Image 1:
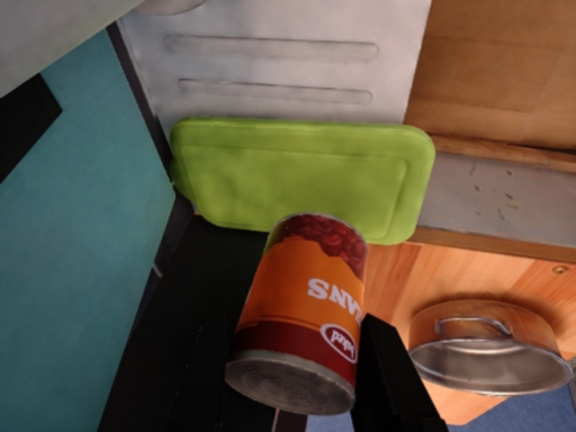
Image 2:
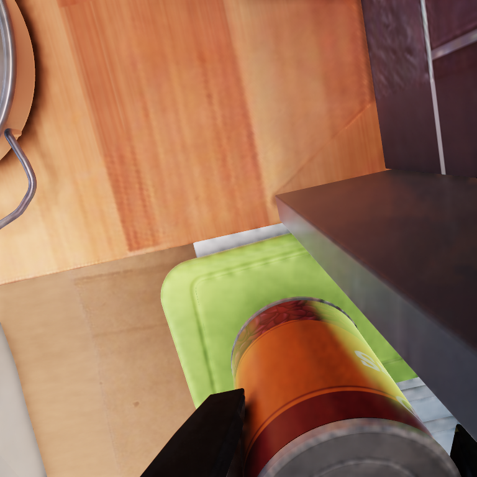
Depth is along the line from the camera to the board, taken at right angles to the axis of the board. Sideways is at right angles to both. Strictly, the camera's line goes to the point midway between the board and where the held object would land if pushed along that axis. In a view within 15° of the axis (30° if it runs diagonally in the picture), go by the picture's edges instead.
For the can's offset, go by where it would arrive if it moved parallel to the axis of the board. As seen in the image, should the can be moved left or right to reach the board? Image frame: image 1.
Left

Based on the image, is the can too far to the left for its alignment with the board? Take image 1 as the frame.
No

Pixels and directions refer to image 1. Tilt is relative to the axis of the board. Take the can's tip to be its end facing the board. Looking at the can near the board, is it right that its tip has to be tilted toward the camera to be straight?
Yes
